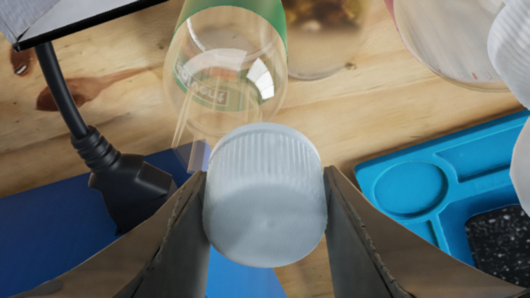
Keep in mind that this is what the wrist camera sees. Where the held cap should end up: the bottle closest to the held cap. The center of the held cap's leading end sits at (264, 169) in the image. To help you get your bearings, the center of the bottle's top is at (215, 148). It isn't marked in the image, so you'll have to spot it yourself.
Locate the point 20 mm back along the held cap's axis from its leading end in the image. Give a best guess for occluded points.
(264, 218)

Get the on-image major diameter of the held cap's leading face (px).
113 px

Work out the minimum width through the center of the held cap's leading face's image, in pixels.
89 px

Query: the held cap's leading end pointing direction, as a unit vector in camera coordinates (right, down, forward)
[0.00, -0.58, 0.82]

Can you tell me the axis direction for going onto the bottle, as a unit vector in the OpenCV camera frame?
[0.00, -0.60, 0.80]

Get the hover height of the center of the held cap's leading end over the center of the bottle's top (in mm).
10.0 mm

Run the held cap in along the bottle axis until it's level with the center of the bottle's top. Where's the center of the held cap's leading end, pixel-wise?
(264, 148)

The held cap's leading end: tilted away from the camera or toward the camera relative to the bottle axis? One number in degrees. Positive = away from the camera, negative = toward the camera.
1
